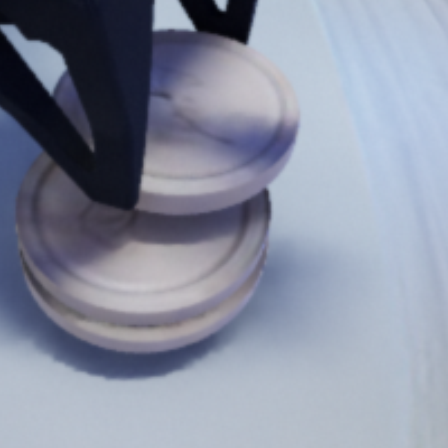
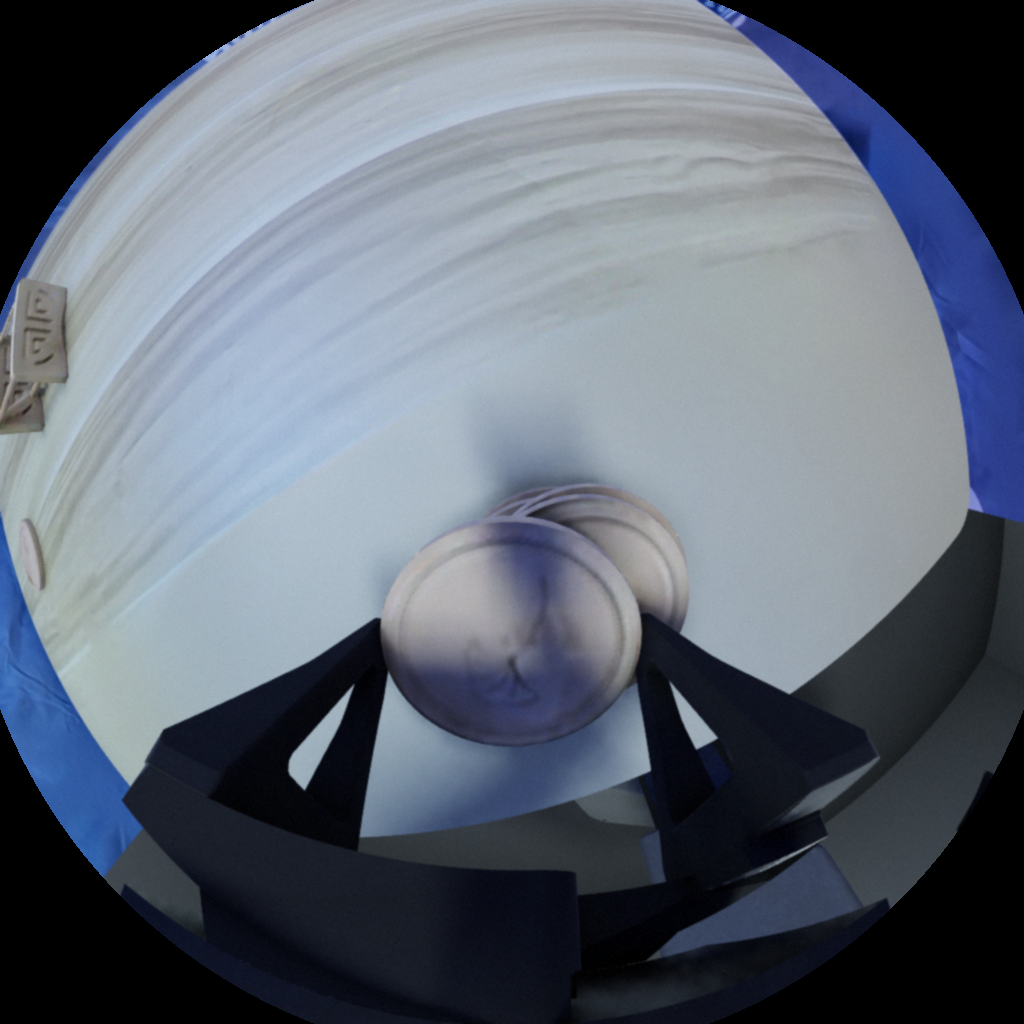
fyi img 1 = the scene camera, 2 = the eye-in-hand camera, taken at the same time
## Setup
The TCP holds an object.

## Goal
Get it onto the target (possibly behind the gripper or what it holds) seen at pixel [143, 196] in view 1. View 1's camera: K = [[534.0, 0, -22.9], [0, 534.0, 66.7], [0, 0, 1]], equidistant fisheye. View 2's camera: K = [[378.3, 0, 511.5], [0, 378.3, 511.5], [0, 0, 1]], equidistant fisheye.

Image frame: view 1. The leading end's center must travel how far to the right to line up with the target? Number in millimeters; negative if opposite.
-8.4
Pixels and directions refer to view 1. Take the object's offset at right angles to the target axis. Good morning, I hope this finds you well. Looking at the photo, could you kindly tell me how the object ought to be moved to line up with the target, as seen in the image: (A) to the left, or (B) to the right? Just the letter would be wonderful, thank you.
A
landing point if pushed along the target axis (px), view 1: [173, 142]
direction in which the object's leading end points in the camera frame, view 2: [0.01, -0.17, 0.99]
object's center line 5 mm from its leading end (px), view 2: [510, 647]
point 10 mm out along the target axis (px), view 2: [589, 626]
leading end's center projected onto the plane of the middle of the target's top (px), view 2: [510, 624]
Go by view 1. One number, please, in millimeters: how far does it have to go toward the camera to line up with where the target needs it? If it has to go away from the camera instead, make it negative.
+23.5 mm
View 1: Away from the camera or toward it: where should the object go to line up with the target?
Toward it
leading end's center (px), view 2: [510, 639]
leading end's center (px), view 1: [174, 117]
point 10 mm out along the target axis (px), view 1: [144, 173]
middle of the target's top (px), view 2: [584, 613]
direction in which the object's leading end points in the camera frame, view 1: [0.19, 0.81, 0.56]
